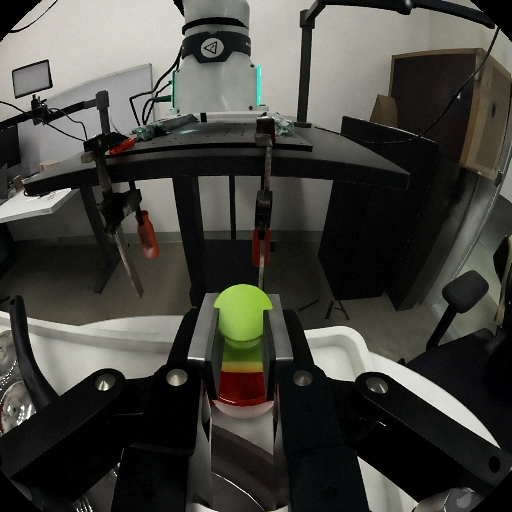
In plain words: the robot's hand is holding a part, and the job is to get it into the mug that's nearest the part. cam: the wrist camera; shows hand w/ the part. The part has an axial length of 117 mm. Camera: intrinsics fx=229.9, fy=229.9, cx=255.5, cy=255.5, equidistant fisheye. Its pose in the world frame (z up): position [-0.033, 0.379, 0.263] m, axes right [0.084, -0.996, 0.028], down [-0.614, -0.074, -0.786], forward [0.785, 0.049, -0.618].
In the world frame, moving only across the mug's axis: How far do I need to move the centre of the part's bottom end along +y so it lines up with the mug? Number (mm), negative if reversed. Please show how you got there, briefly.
Move right ≈ -0.6 mm, along [0.14, -0.99, 0.00]
Move to the far side ≈ 4.3 mm, along [0.99, 0.14, 0.00]
y: -0.6 × -0.99 + 4.3 × 0.14 = 1.2 mm
So: +1.2

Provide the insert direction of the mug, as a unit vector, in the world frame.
[0.00, 0.00, -1.00]

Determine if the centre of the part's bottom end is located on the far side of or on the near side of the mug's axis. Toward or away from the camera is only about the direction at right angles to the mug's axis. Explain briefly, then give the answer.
Lower end at (244, 355), mug at (243, 354)
Gap along the axis ≈ 6.2 mm
Pushed straight in, it lands at (244, 358)
Its miss has a component of 4.4 px to the near side
Scale that way ≈ 1.03 px/mm
Offset = 4.4 / 1.03 = 4.3 mm
So: near side

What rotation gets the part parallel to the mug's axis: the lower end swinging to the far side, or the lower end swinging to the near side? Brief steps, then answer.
Lower end at (244, 355)
50 mm back along its center line: (243, 345)
If it were straight, that would be at (243, 321)
The difference has a component of 21.9 px to the near side
At about 1.31 px/mm, that's 21.9 / 1.31 = 16.7 mm
Its upper end leans asin(16.7 / 50) = 20° that way, so its lower end points to the far side
So: near side

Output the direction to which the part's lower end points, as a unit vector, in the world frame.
[0.33, 0.04, -0.94]

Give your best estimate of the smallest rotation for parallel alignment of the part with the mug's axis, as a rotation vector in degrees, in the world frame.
[-3, 19, 0]
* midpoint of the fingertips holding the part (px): (243, 310)
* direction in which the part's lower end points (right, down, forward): [-0.04, 0.53, 0.84]
